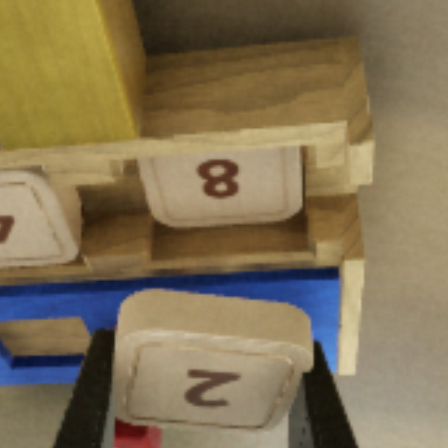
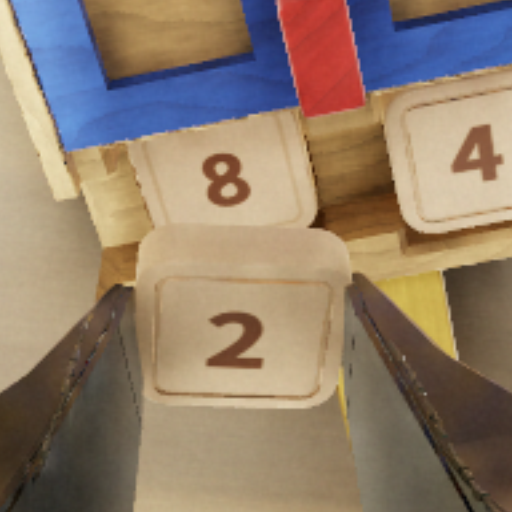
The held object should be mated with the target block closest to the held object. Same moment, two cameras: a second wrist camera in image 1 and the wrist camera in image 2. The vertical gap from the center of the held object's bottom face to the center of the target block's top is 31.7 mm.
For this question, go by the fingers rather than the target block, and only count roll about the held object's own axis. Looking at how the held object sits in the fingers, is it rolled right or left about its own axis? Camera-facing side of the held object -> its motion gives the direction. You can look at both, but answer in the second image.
Right

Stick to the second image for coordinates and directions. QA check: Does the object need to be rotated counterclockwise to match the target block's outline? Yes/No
Yes

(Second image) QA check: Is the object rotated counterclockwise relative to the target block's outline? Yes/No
No

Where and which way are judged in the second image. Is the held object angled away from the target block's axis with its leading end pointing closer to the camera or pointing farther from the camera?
Closer

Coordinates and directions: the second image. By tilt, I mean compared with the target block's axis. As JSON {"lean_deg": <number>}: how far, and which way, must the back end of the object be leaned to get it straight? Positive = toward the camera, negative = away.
{"lean_deg": 5}

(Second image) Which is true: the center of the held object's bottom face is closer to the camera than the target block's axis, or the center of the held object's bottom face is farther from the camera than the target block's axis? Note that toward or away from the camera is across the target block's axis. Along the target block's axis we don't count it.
Closer

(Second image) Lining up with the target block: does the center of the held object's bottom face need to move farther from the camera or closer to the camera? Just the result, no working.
Farther

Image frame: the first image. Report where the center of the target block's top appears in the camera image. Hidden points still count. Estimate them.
[220, 180]

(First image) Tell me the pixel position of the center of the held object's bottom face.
[205, 346]

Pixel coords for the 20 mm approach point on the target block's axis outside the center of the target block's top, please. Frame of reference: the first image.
[221, 276]

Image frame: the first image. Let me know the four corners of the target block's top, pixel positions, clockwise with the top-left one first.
[125, 132], [300, 117], [303, 221], [155, 231]

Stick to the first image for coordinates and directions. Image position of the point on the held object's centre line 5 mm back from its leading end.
[205, 374]

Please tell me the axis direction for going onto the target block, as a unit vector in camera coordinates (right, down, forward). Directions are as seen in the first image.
[0.02, -0.83, 0.56]

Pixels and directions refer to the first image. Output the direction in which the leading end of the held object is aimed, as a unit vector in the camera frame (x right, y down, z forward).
[0.02, -0.77, 0.63]

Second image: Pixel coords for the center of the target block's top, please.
[223, 179]

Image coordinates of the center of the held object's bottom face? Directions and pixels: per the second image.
[239, 298]

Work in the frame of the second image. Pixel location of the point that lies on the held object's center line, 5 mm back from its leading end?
[240, 326]

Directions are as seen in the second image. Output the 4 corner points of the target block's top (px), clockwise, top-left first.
[116, 125], [290, 89], [324, 230], [162, 261]

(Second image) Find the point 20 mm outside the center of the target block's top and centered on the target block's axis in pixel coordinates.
[223, 256]

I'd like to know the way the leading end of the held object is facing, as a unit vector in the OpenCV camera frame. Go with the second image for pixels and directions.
[-0.02, -0.56, 0.83]

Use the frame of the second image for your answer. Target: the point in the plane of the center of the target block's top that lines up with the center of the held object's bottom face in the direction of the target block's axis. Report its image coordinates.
[237, 169]

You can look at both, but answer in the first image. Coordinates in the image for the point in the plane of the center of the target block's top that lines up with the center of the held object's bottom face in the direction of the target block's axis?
[206, 185]
